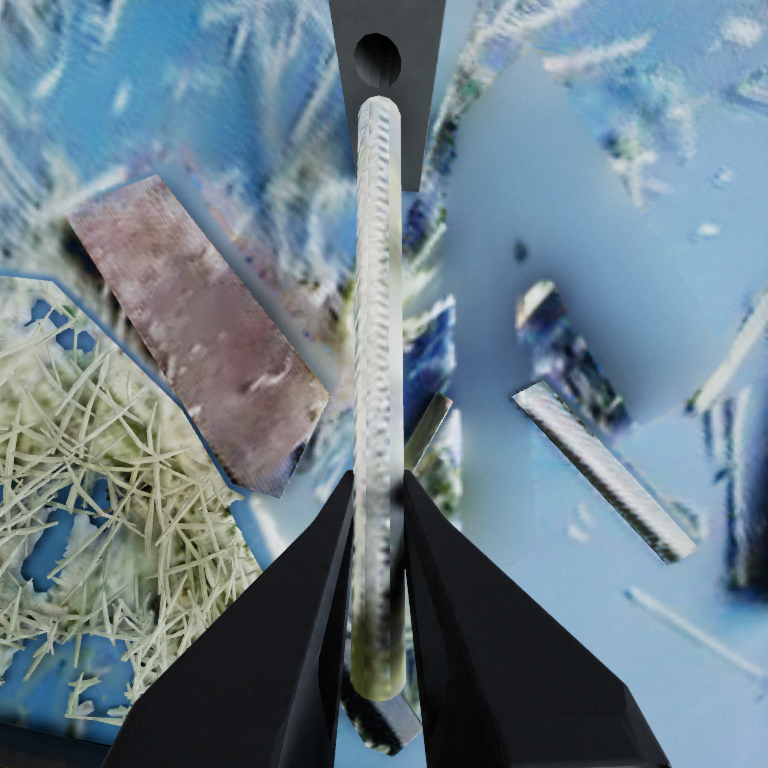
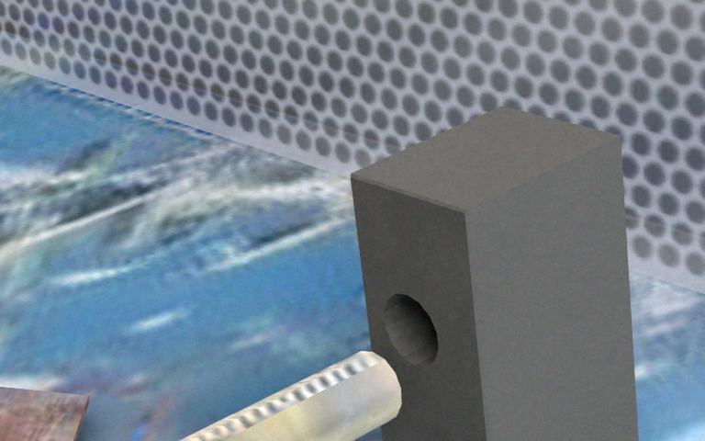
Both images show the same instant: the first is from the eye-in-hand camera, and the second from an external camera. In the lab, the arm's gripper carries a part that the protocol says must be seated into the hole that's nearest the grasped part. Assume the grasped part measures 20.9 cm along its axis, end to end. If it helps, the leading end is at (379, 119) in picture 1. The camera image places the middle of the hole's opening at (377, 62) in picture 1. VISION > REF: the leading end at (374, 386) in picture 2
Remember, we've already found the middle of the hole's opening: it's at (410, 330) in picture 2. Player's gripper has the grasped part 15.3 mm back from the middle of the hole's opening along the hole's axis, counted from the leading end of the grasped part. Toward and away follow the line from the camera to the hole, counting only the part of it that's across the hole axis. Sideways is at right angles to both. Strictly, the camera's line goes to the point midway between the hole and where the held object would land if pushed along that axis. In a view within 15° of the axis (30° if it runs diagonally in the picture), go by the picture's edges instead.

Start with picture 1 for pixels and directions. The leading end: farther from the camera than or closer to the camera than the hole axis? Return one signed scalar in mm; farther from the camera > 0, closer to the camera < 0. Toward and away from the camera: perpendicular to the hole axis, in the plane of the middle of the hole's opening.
7.5

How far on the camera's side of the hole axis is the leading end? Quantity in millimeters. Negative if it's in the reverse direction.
-7.5

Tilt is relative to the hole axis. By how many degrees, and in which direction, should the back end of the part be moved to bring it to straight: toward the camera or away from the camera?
7°, away from the camera

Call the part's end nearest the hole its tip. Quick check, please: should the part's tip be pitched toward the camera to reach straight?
Yes
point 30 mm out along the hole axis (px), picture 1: (368, 135)
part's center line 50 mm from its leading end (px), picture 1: (378, 227)
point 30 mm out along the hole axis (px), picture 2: (319, 378)
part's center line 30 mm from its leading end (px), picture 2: (289, 430)
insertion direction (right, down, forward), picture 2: [0.74, -0.34, 0.58]
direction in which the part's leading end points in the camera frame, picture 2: [0.66, -0.27, 0.70]
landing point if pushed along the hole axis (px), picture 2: (420, 361)
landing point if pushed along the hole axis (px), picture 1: (383, 84)
